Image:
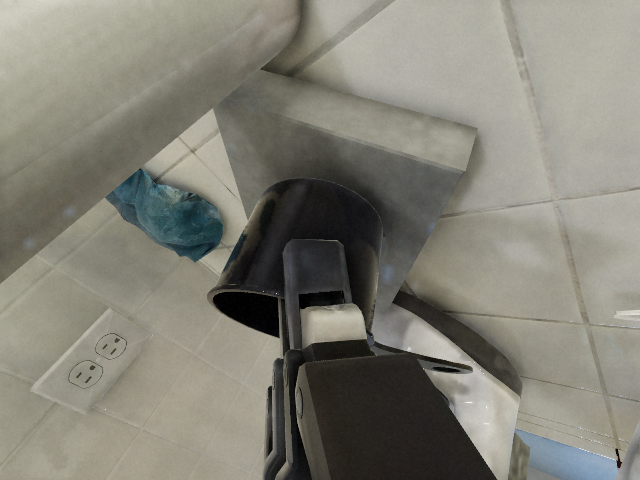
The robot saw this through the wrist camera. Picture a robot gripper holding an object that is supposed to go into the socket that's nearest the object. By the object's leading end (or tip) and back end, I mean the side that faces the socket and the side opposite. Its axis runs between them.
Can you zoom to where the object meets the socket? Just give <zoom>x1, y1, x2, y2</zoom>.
<zoom>210, 0, 510, 300</zoom>
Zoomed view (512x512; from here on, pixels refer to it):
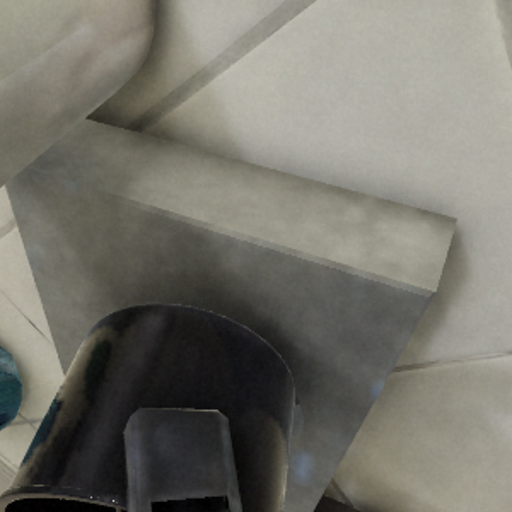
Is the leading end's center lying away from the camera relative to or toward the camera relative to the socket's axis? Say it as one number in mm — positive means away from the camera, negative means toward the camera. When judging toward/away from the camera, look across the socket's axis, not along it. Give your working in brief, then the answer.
Leading end at [188, 374], socket at [201, 395]
Gap along the axis ≈ 8.8 mm
Pushed straight in, it lands at [200, 356]
Its miss has a component of 33.0 px toward the camera
Scale that way ≈ 1.61 px/mm
Offset = 33.0 / 1.61 = 20.5 mm
Answer: -20.5
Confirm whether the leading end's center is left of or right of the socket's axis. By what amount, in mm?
left, 7.7 mm
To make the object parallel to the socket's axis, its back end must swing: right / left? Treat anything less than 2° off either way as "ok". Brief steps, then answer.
Leading end at [188, 374]
10 mm back along its center line: [181, 399]
If it were straight, that would be at [175, 396]
The difference has a component of 6.8 px right
At about 3.13 px/mm, that's 6.8 / 3.13 = 2.2 mm
Its back end leans asin(2.2 / 10) = 13° that way, so its leading end points left
Answer: left
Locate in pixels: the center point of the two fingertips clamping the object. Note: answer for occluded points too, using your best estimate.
[168, 433]
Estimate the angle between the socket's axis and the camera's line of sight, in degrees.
57°
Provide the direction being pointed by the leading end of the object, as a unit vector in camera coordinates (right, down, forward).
[0.24, -0.83, 0.50]
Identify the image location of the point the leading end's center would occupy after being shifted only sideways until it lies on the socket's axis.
[191, 413]
